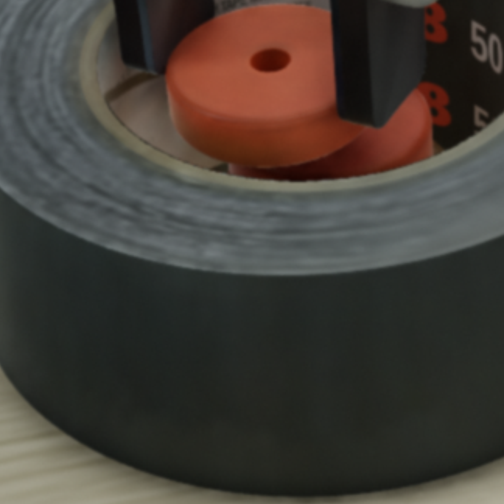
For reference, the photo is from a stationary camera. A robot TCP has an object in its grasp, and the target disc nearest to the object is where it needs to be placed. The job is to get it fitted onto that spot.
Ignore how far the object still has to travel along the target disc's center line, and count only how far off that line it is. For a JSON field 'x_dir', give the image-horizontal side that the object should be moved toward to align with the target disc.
right
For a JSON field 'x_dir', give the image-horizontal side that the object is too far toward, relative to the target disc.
left
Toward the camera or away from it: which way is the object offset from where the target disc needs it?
Toward
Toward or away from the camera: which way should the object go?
Away from the camera
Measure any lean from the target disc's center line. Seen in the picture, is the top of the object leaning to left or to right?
left
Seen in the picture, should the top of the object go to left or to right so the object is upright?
right
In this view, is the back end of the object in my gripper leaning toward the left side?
Yes
